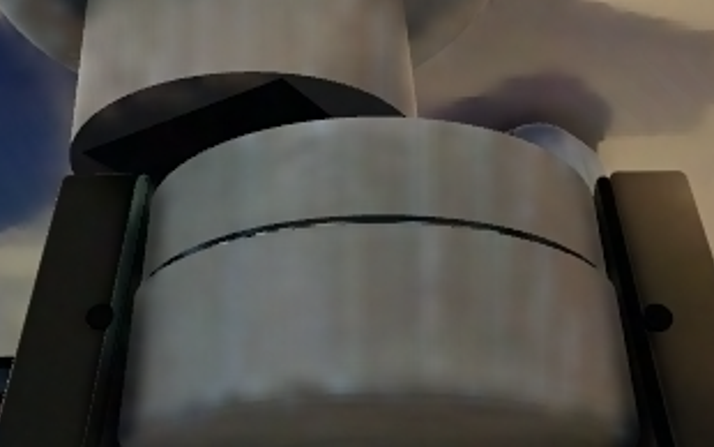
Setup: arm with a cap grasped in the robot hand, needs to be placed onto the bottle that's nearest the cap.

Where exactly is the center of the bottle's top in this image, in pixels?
(248, 164)
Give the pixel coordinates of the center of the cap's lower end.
(370, 227)
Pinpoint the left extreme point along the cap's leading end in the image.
(151, 227)
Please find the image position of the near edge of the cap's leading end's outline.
(378, 116)
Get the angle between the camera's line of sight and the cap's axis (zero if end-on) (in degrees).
66.2
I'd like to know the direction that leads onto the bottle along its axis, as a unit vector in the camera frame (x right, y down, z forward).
[-0.05, -0.80, 0.60]
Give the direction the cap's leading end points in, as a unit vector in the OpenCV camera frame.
[0.00, -0.79, 0.61]
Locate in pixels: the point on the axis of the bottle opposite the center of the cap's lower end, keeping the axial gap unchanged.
(248, 226)
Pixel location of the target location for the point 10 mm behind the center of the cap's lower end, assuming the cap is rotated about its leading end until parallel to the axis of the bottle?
(380, 343)
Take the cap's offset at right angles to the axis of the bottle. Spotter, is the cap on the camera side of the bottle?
No
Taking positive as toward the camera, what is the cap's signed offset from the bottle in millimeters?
-1.5 mm
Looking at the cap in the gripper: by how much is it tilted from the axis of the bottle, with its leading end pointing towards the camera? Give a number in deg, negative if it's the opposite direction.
-0.6
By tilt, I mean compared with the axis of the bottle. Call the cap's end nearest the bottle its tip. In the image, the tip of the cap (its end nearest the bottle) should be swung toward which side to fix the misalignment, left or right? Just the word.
left
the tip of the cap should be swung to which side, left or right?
left
